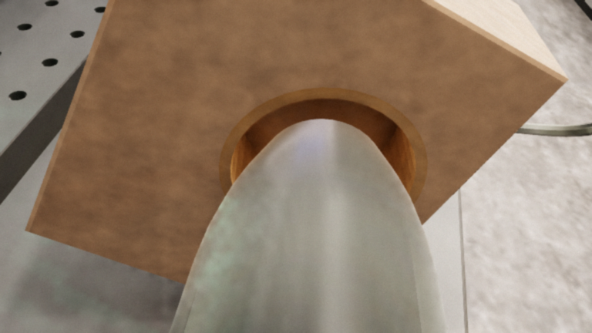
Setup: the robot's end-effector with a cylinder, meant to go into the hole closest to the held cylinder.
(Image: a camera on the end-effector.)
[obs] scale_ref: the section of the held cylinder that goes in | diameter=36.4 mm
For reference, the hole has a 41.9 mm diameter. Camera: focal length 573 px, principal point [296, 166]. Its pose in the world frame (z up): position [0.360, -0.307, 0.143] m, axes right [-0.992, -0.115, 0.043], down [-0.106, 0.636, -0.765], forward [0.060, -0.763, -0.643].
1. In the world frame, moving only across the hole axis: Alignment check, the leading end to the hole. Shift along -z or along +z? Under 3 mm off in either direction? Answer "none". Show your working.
Move right ≈ 0.0 mm, along [-0.99, -0.11, 0.11]
Move farther from the camera ≈ 7.9 mm, along [-0.11, -0.01, -0.99]
z: 0.0 × 0.11 + 7.9 × -0.99 = -7.8 mm
Answer: -z

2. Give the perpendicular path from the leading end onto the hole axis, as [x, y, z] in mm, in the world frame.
[-0.8, -0.1, -7.9]

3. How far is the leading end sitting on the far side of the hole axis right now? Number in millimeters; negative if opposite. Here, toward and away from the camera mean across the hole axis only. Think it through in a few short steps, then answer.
Leading end at [322, 168], hole at [322, 176]
Gap along the axis ≈ 6.6 mm
Pushed straight in, it lands at [321, 148]
Its miss has a component of 27.5 px closer to the camera
Scale that way ≈ 3.46 px/mm
Offset = 27.5 / 3.46 = 7.9 mm
Answer: -7.9

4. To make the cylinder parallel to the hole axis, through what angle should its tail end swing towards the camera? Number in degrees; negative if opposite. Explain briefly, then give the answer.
Leading end at [322, 168]
30 mm back along its center line: [315, 268]
If it were straight, that would be at [327, 283]
The difference has a component of 13.7 px closer to the camera
At about 3.84 px/mm, that's 13.7 / 3.84 = 3.6 mm
Its tail end leans asin(3.6 / 30) = 7° that way, so its leading end points farther from the camera
Answer: -7

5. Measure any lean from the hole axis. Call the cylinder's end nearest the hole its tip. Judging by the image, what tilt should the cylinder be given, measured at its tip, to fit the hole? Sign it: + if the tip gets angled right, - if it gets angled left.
-4°

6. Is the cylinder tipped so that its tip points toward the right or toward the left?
Its tip points toward the right.

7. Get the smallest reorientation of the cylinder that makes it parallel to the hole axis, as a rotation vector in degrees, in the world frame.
[-6, -1, 4]
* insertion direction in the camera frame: [0.01, -0.64, 0.77]
